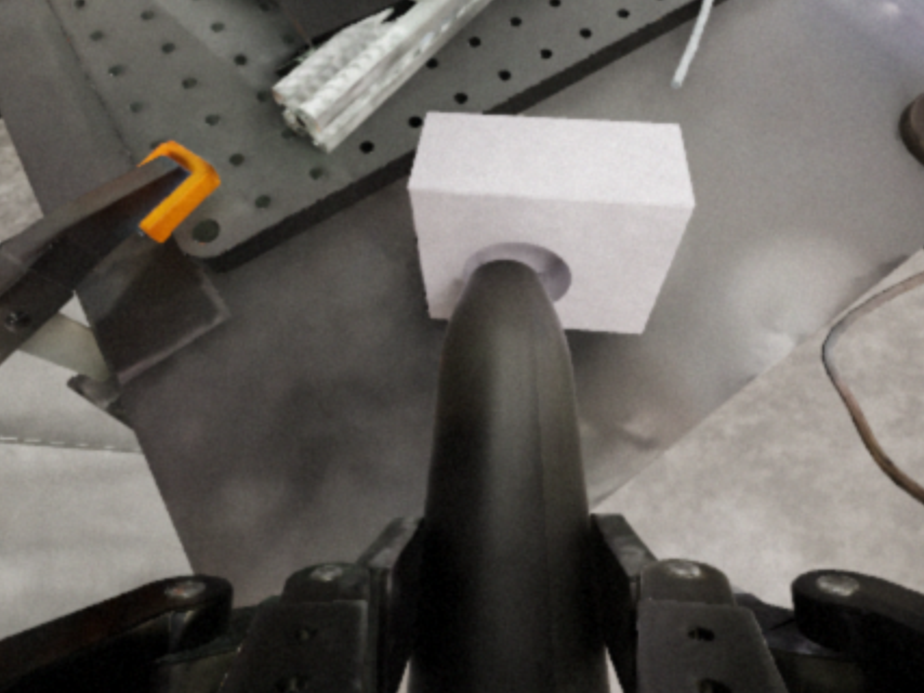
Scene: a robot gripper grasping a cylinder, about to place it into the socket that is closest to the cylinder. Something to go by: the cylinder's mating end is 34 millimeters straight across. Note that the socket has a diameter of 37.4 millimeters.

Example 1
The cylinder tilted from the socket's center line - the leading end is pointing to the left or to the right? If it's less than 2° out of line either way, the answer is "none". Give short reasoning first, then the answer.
Leading end at (504, 284)
50 mm back along its center line: (505, 419)
If it were straight, that would be at (491, 428)
The difference has a component of 13.5 px to the right
At about 3.65 px/mm, that's 13.5 / 3.65 = 3.7 mm
Its back end leans asin(3.7 / 50) = 4° that way, so its leading end points to the left
=> Left
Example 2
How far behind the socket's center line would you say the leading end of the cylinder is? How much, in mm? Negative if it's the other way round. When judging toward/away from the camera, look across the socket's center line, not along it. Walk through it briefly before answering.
Leading end at (504, 284), socket at (516, 278)
Gap along the axis ≈ 2.4 mm
Pushed straight in, it lands at (504, 278)
Its miss has a component of 0.8 px away from the viewer
Scale that way ≈ 1.79 px/mm
Offset = 0.8 / 1.79 = 0.4 mm
=> 0.4
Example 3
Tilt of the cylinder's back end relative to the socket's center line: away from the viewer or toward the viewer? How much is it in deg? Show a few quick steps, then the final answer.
Leading end at (504, 284)
50 mm back along its center line: (505, 419)
If it were straight, that would be at (491, 428)
The difference has a component of 8.6 px toward the viewer
At about 1.43 px/mm, that's 8.6 / 1.43 = 6.0 mm
Its back end leans asin(6.0 / 50) = 7° that way, so its leading end points away from the viewer
=> 7° toward
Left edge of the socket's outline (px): (461, 274)
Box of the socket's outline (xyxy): [462, 242, 571, 309]
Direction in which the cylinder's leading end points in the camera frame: [0.02, -0.71, 0.70]
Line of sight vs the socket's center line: 53°
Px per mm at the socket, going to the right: 3.0
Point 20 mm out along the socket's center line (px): (512, 329)
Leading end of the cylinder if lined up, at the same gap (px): (516, 284)
